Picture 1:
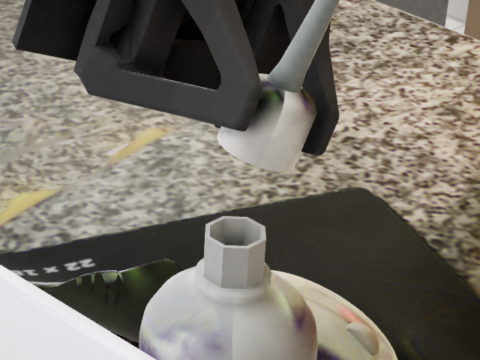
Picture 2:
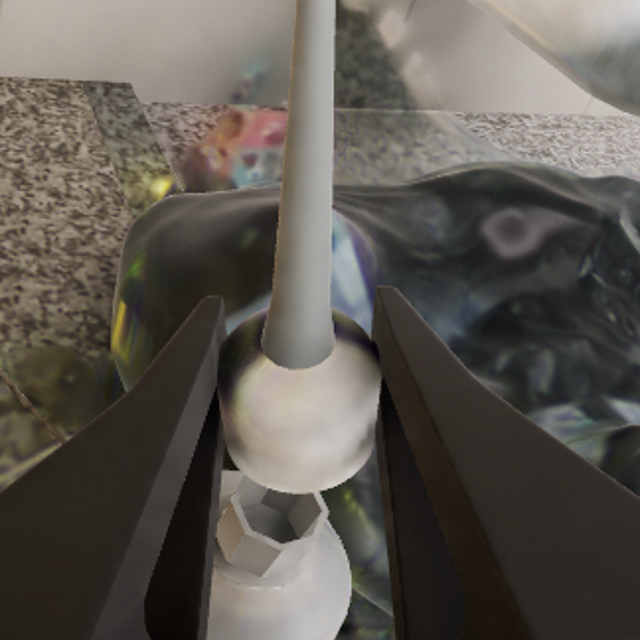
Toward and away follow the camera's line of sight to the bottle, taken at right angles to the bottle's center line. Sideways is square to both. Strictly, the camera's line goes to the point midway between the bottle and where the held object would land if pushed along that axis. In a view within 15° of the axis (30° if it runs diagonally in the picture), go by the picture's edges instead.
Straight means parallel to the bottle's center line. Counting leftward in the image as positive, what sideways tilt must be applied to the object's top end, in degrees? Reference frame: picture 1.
17°

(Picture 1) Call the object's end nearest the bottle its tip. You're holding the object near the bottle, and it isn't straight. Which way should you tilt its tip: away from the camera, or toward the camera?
away

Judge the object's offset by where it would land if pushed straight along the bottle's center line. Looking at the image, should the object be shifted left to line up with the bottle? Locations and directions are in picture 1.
Yes

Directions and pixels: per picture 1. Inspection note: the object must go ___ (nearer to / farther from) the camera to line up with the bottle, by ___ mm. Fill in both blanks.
Nearer to, 2.3 mm

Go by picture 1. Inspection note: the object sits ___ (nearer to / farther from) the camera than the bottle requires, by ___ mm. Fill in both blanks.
Farther from, 2.3 mm

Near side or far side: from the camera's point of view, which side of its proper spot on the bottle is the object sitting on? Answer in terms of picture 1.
Far side
